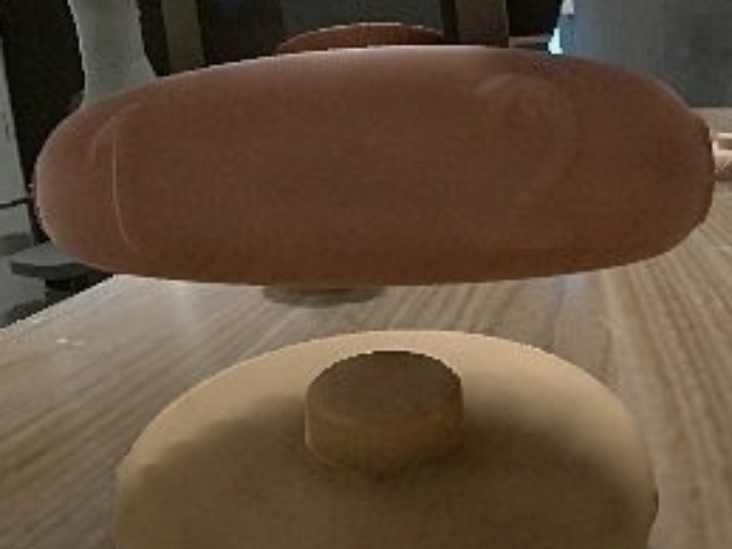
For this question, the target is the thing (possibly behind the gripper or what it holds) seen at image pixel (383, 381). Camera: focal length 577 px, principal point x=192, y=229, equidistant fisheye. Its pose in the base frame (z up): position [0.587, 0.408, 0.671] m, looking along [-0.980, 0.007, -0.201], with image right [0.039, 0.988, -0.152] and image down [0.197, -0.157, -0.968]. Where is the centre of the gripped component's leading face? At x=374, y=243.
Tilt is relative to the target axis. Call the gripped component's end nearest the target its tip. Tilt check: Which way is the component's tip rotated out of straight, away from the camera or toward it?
The tip is rotated 10° toward the camera.
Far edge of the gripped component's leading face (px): x=371, y=226
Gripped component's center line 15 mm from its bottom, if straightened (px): x=363, y=130
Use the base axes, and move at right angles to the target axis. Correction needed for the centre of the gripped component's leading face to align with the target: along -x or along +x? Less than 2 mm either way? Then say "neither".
-x
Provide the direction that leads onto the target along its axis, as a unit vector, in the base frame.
[0.00, 0.00, -1.00]
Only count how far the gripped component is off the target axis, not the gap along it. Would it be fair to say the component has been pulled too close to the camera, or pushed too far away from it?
pulled
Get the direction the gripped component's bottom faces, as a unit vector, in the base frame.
[0.15, -0.11, -0.98]
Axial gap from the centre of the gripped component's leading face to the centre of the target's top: 25.1 mm
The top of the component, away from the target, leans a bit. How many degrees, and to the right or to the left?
3° to the right
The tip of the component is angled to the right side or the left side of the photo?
It is angled to the left side.
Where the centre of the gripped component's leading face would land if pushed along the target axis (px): x=382, y=406
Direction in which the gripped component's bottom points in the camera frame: [0.04, 1.00, 0.05]
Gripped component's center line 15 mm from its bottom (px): x=370, y=130
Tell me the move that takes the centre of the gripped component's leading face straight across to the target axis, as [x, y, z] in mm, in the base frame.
[-7.4, 2.7, 0.0]
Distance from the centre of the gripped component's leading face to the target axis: 7.9 mm
